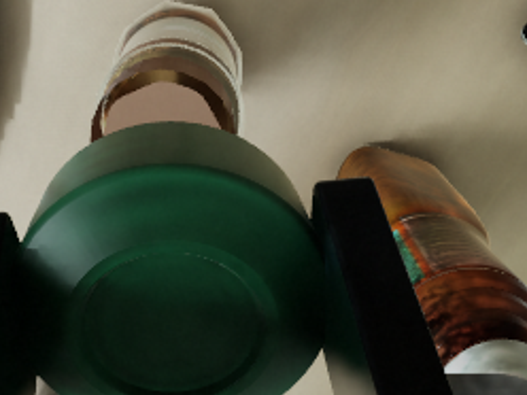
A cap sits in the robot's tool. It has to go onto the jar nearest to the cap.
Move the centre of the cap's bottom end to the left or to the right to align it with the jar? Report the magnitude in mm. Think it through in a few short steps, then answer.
Leading end at (170, 248), jar at (161, 142)
Gap along the axis ≈ 66.2 mm
Pushed straight on, it lands at (184, 123)
Its miss has a component of 20.2 px to the right
Scale that way ≈ 4.16 px/mm
Offset = 20.2 / 4.16 = 4.9 mm
Answer: 4.9 mm left

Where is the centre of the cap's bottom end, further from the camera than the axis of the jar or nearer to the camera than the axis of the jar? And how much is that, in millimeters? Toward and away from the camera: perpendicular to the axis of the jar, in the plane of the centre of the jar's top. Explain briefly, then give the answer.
Leading end at (170, 248), jar at (161, 142)
Gap along the axis ≈ 66.2 mm
Pushed straight on, it lands at (184, 123)
Its miss has a component of 22.8 px nearer to the camera
Scale that way ≈ 3.99 px/mm
Offset = 22.8 / 3.99 = 5.7 mm
Answer: 5.7 mm nearer

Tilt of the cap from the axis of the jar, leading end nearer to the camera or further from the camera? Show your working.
If it were straight, the cap would be seen about 27° from end-on
It's seen about 32° from end-on
Its back end leans 32 - 27 = 5° further from the camera, so its leading end points nearer to the camera
Answer: nearer

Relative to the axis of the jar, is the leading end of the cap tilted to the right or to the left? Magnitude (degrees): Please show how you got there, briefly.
Leading end at (170, 248)
10 mm back along its center line: (171, 287)
If it were straight, that would be at (167, 282)
The difference has a component of 5.0 px to the right
At about 7.48 px/mm, that's 5.0 / 7.48 = 0.7 mm
Its back end leans asin(0.7 / 10) = 4° that way, so its leading end points to the left
Answer: 4 degrees left
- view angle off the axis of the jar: 18 degrees
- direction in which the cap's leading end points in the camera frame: [0.00, -0.46, 0.89]
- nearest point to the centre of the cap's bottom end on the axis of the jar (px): (133, 276)
